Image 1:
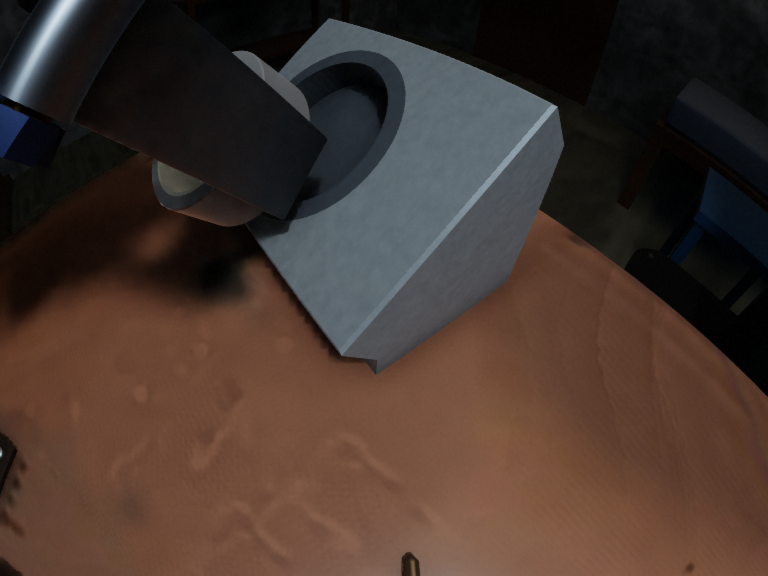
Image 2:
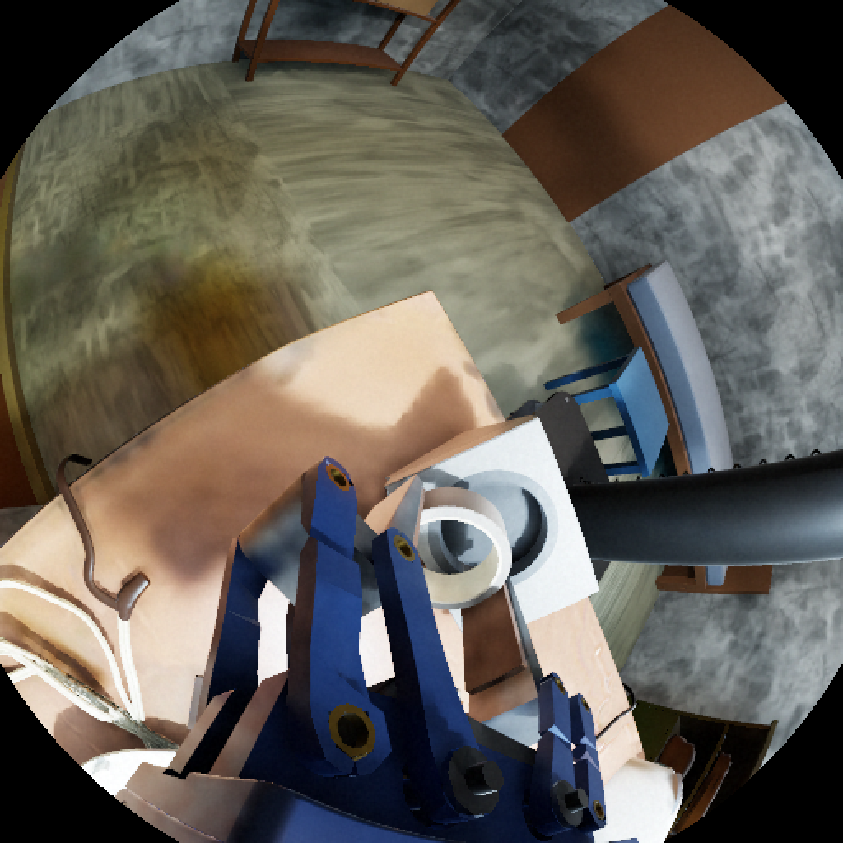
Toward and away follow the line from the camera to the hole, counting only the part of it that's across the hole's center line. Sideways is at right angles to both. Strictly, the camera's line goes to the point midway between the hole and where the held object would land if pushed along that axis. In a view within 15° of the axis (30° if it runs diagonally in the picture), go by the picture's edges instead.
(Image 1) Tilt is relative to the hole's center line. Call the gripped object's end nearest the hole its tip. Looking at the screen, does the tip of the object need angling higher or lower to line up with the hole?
Lower

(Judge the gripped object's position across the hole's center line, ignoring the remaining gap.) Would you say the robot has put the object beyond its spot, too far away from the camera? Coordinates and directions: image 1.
Yes

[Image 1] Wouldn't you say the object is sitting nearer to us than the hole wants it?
No

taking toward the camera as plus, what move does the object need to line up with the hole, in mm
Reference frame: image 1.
+9.9 mm

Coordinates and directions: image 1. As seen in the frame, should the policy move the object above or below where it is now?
Above

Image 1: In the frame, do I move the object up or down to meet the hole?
up

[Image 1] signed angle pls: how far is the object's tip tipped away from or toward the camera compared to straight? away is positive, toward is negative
+5°

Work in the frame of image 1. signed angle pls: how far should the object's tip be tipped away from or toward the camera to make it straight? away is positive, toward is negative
-5°
